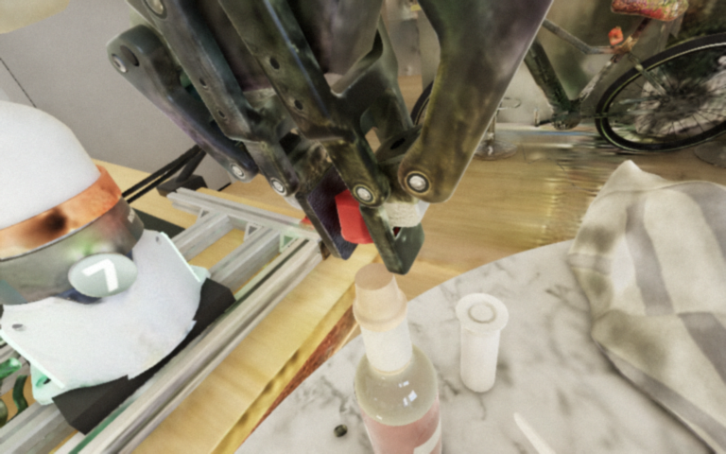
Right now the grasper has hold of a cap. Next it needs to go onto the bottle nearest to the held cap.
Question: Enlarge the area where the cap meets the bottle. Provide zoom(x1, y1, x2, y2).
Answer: zoom(300, 180, 440, 320)
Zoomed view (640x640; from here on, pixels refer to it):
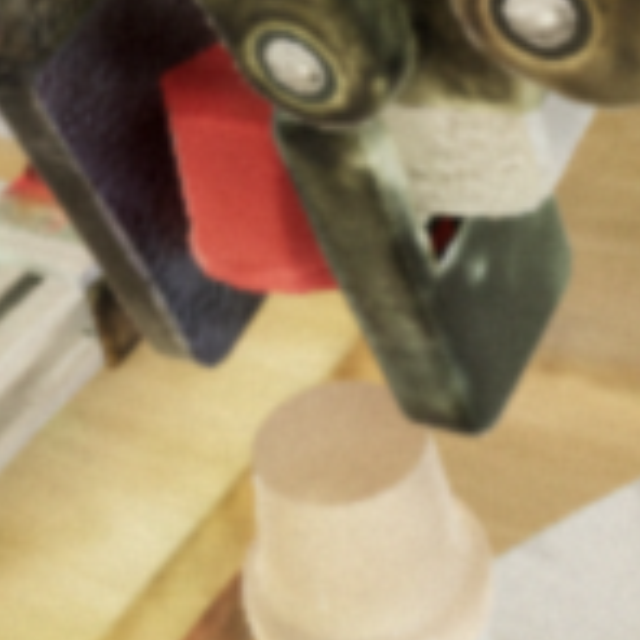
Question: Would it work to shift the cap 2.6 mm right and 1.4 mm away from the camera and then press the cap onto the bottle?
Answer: No. That move goes the wrong way. Swing the cap's top 9 deg toward the camera, pivoting on its bottom. Shift the cap 2.6 mm left and 1.4 mm away from the camera. Then guide it straight on.
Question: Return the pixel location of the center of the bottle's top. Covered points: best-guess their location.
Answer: (339, 439)
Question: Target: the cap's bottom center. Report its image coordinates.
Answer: (326, 226)
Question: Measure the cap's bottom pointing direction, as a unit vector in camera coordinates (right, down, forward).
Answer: [0.15, 0.89, 0.43]
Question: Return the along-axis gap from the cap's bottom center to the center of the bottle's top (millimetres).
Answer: 26.3 mm
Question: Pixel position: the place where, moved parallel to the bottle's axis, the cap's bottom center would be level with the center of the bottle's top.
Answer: (367, 443)
